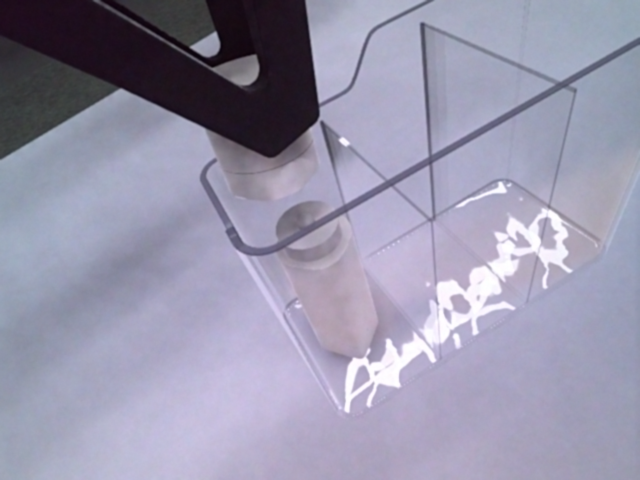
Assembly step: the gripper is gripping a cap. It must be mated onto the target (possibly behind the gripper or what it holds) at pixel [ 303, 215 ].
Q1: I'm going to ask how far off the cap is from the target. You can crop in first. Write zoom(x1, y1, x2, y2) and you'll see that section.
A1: zoom(150, 50, 370, 270)
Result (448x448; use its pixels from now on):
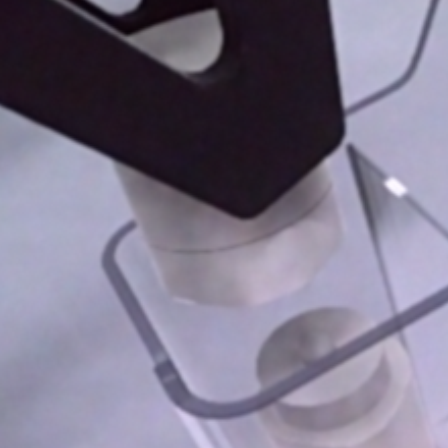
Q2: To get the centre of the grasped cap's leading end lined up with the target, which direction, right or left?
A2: right
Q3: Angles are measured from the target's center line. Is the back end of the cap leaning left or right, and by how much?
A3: Right, 3.8°
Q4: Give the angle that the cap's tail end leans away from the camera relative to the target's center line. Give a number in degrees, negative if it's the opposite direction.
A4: +9.9
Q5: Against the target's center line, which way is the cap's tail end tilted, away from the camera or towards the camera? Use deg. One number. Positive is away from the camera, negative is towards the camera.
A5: +9.9
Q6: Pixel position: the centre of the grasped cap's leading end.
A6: (253, 254)
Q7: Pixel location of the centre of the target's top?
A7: (311, 336)
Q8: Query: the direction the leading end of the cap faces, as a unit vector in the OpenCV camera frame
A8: [0.22, 0.76, 0.61]
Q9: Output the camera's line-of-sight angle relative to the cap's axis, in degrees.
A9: 62.3°
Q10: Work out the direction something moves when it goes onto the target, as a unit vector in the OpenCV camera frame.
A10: [0.23, 0.63, 0.74]
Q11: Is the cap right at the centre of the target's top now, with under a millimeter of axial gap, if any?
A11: no
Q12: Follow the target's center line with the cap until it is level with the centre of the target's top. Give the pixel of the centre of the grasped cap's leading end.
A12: (292, 346)
